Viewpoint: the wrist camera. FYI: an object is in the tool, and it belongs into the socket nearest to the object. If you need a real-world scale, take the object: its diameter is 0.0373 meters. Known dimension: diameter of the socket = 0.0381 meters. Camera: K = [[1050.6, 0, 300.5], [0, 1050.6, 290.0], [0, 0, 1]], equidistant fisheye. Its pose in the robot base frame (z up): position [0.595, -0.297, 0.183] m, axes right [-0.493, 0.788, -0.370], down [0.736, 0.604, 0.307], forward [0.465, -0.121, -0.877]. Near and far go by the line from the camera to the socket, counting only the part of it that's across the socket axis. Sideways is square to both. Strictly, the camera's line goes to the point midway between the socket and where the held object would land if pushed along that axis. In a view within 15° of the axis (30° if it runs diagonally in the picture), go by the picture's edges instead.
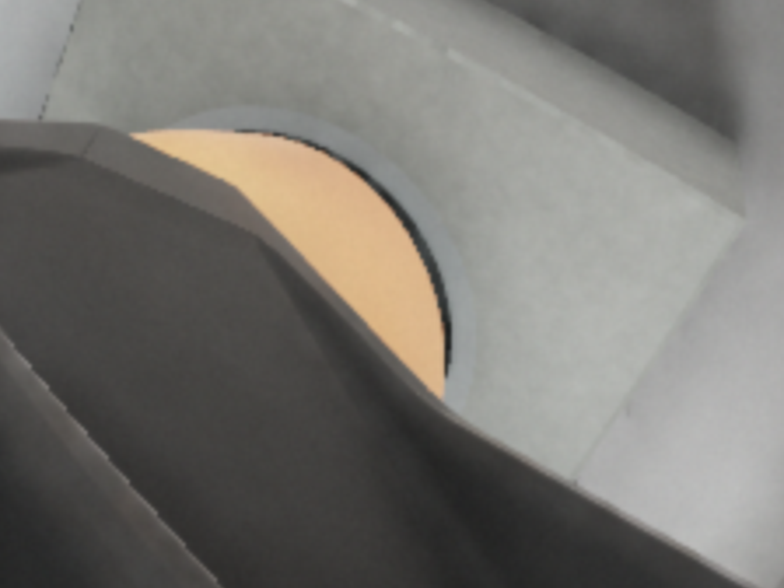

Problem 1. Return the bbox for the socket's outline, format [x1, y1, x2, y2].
[103, 130, 451, 486]

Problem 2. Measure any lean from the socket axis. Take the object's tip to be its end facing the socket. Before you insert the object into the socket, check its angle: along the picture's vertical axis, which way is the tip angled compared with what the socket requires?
Down

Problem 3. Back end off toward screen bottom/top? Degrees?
Toward screen top, 11°

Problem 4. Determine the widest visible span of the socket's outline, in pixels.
379 px

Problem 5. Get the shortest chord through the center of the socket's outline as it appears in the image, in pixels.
323 px

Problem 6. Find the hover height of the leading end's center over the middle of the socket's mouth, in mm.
13 mm

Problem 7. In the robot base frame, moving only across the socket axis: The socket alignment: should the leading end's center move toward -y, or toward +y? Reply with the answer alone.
-y

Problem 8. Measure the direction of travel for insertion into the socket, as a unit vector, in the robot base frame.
[0.00, 0.00, -1.00]

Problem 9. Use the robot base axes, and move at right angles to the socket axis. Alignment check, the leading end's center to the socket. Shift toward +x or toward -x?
+x

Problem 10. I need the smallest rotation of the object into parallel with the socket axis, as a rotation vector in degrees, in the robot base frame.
[-10, 7, 0]

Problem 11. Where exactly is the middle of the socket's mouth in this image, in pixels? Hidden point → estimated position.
(264, 320)

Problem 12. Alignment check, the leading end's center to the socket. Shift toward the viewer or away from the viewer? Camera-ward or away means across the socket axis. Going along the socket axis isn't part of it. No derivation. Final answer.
Away

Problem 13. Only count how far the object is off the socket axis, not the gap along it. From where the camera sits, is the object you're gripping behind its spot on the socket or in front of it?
In front

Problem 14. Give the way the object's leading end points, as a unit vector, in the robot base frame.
[0.12, 0.17, -0.98]

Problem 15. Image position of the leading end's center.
(245, 347)

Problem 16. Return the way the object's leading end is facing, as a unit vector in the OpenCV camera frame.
[0.43, -0.11, 0.89]

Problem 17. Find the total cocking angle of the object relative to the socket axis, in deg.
12°
